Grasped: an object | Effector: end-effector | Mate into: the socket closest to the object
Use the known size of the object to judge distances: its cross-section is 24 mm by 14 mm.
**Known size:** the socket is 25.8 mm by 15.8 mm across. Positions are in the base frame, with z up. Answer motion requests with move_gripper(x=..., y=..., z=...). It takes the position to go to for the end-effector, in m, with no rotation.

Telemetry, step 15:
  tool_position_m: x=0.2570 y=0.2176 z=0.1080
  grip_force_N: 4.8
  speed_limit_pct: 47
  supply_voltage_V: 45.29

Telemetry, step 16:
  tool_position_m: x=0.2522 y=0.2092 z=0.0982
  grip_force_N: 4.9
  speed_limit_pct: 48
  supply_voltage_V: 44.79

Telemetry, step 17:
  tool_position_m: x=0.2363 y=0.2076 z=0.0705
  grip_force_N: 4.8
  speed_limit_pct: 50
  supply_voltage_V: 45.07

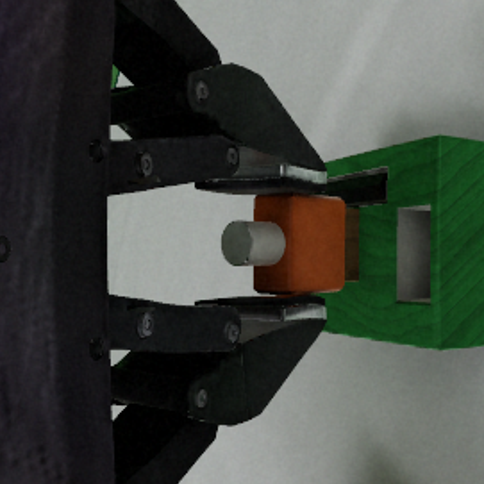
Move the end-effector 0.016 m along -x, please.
move_gripper(x=0.2203, y=0.2076, z=0.0705)

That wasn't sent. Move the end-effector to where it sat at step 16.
move_gripper(x=0.2522, y=0.2092, z=0.0982)
